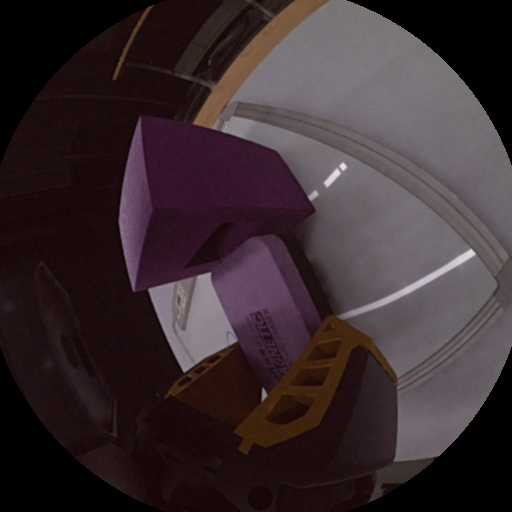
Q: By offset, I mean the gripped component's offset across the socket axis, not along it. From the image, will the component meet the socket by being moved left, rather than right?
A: Yes

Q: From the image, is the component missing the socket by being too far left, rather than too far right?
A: No
